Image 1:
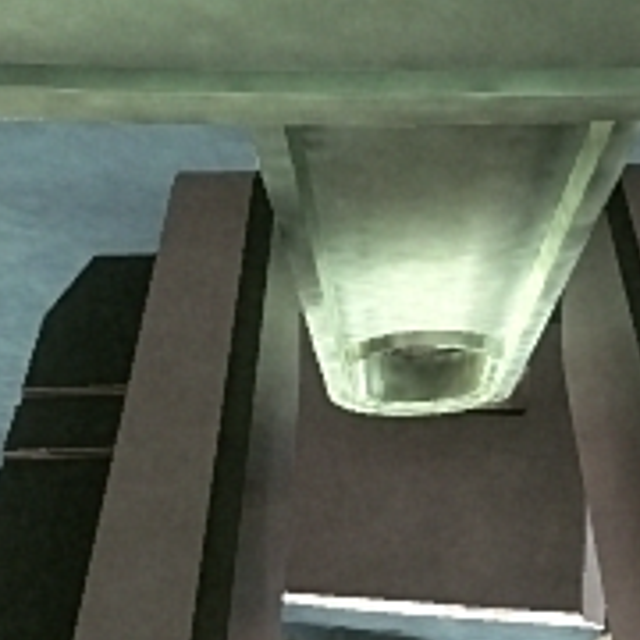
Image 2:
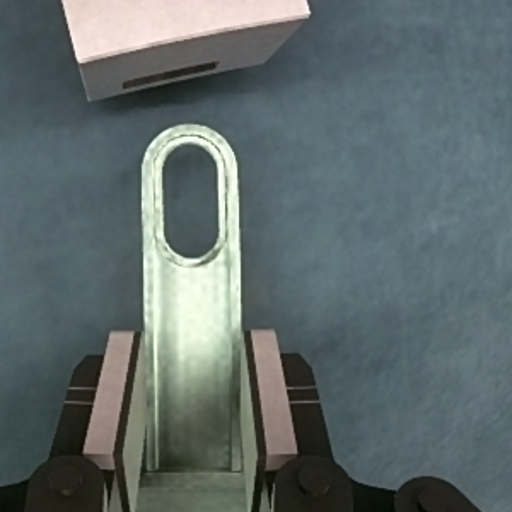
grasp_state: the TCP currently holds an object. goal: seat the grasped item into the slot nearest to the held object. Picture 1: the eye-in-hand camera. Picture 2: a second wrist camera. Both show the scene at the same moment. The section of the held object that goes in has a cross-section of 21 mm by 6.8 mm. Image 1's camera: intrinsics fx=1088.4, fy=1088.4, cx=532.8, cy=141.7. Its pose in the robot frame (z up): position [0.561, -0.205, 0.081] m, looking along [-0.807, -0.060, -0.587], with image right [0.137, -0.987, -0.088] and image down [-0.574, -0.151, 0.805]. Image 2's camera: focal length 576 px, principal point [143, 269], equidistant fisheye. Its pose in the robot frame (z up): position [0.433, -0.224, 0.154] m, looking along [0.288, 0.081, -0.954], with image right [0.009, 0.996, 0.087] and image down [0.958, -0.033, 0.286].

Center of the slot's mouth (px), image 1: [444, 381]
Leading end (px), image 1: [419, 386]
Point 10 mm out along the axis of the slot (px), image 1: [430, 363]
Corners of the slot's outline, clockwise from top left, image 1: [365, 347], [531, 354], [527, 416], [357, 408]
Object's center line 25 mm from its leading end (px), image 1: [425, 329]
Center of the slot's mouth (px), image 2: [170, 74]
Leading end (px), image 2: [188, 125]
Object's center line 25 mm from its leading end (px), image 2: [191, 240]
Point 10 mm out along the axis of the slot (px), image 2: [181, 116]
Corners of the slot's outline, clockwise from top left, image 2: [122, 81], [220, 60], [215, 69], [122, 89]
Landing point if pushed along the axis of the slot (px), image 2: [173, 70]
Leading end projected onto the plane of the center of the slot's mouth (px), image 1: [438, 408]
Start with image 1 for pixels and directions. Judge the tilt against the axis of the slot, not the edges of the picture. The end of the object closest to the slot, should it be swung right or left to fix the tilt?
It should be swung right.
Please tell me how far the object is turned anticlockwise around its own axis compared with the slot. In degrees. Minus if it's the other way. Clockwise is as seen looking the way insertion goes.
8
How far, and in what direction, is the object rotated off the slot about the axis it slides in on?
8 degrees counterclockwise
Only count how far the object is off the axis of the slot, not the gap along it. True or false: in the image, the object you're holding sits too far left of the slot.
True
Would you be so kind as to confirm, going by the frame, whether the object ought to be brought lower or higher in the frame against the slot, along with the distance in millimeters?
Higher, 3.5 mm
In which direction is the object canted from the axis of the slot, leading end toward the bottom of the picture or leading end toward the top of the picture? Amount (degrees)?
1° down
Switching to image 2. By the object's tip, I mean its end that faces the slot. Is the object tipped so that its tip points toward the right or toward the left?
Its tip points toward the right.
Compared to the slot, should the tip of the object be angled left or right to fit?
Left.
